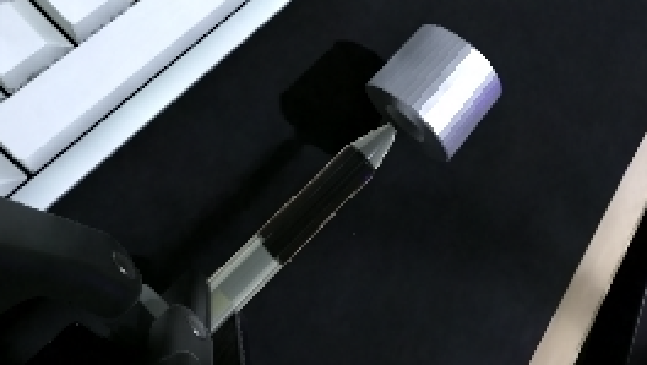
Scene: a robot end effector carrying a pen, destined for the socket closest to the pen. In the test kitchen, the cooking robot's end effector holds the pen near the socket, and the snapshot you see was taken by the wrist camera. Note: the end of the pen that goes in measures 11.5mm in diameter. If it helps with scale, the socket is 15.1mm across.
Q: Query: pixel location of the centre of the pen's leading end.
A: (396, 124)
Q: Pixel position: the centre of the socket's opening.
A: (404, 123)
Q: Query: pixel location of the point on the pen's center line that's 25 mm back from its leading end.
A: (333, 186)
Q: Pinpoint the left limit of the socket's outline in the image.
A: (386, 105)
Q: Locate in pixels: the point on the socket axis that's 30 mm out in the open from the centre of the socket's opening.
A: (334, 203)
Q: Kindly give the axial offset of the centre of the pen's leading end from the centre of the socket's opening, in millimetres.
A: 2.1
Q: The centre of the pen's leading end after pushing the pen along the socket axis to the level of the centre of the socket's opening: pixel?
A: (400, 119)
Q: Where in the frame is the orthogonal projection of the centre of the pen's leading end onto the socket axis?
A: (400, 128)
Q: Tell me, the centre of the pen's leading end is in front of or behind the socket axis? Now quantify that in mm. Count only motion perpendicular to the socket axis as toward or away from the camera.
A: Hard to tell from this view: probably between 12.0 mm in front and 2.0 mm behind. A closer look or another angle would help.
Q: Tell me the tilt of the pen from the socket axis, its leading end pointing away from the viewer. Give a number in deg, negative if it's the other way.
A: -1.7
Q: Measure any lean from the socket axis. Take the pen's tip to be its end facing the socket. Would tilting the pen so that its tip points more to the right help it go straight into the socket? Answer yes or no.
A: no
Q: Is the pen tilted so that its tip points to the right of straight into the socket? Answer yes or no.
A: yes
